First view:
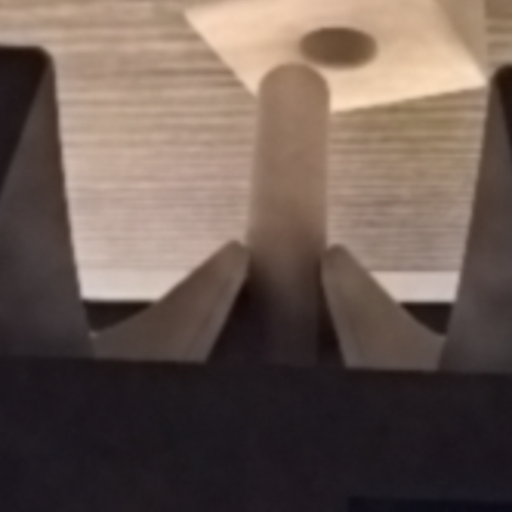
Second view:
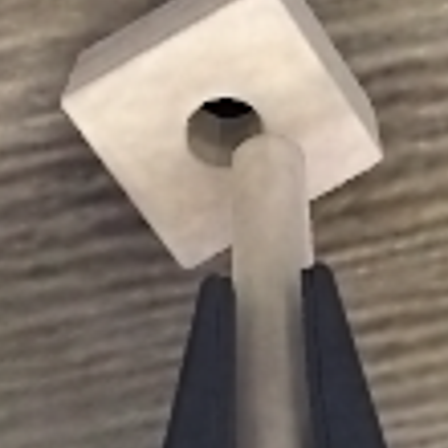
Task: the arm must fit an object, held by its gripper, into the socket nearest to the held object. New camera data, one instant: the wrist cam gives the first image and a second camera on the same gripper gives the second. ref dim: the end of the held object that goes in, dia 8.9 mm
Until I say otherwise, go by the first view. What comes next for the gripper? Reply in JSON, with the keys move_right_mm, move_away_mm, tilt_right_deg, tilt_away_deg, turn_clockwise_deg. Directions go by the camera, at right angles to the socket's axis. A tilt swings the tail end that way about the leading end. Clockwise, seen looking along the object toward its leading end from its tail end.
{"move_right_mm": 5.3, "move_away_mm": 0.9, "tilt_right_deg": -1, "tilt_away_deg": 18, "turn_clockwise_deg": 0}
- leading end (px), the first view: [293, 90]
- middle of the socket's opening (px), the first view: [338, 51]
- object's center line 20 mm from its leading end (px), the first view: [284, 247]
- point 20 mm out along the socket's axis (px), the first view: [331, 233]
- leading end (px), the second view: [268, 157]
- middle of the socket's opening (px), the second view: [225, 135]
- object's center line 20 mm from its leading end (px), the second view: [274, 294]
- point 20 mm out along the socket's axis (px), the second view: [220, 219]
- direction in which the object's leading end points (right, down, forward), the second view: [-0.07, -0.60, 0.79]
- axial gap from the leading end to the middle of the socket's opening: 5.4 mm
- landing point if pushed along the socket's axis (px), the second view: [268, 137]
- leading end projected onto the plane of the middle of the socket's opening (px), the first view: [296, 45]
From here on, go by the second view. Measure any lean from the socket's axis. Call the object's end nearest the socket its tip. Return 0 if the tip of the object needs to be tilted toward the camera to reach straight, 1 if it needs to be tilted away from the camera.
1
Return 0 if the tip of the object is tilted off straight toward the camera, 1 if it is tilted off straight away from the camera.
0
